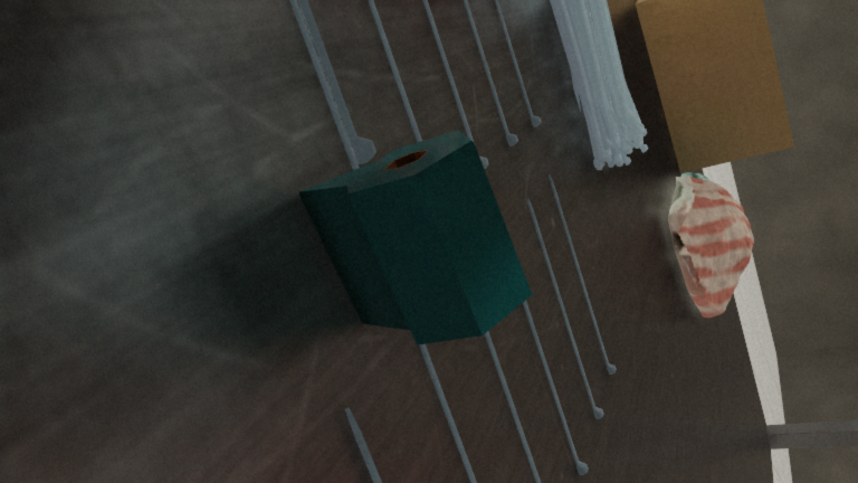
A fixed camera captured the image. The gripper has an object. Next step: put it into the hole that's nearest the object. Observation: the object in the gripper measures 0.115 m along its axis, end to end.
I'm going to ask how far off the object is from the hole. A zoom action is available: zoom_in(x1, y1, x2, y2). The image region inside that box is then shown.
zoom_in(260, 0, 520, 260)
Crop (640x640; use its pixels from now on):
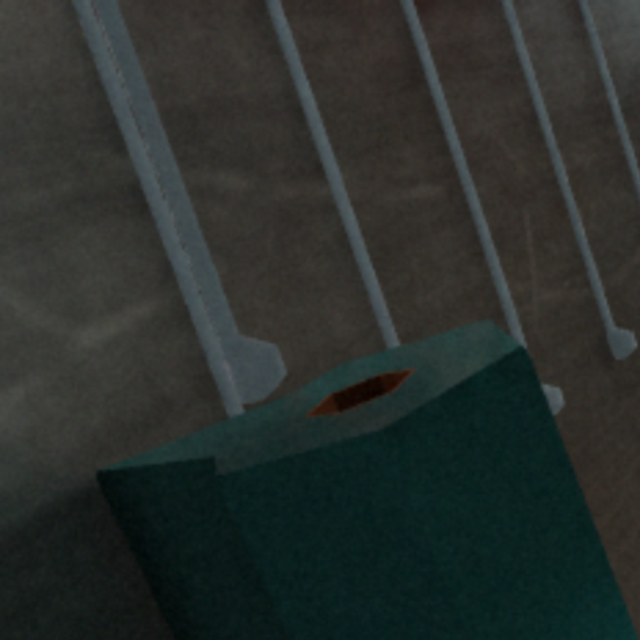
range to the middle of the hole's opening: 14.5 cm
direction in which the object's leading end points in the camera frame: [0.31, 0.88, 0.36]
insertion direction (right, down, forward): [0.37, 0.87, 0.33]

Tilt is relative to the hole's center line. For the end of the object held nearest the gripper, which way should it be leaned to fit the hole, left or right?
left

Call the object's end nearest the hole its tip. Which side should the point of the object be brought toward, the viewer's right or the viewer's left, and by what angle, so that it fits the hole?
The viewer's right, 4°
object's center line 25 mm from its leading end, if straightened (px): (140, 113)
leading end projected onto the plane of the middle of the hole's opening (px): (282, 434)

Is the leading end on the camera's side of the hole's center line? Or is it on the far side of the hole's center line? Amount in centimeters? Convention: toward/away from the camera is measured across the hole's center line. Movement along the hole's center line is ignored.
camera's side, 0.31 cm

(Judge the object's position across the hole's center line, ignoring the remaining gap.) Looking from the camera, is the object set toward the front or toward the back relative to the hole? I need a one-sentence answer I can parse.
It is set toward the front.
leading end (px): (265, 396)
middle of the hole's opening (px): (360, 393)
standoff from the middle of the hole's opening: 0.36 cm
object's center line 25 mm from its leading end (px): (159, 106)
